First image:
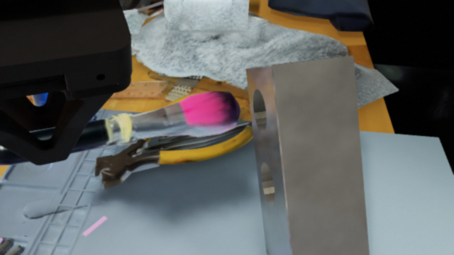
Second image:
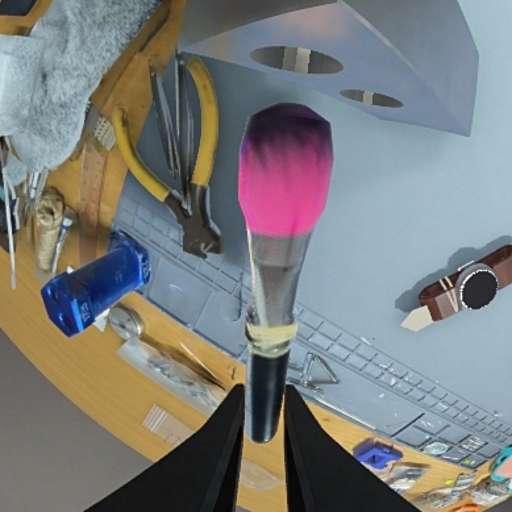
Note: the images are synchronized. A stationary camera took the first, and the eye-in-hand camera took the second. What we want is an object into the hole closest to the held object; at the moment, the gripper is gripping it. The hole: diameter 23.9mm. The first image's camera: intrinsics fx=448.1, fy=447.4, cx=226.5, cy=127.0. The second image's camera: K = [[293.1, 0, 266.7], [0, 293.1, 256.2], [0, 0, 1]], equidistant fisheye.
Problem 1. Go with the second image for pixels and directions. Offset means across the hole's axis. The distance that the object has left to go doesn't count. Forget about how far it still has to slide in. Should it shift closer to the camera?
No
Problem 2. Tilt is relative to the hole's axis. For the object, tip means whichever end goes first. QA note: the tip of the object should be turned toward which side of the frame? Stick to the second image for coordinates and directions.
Right
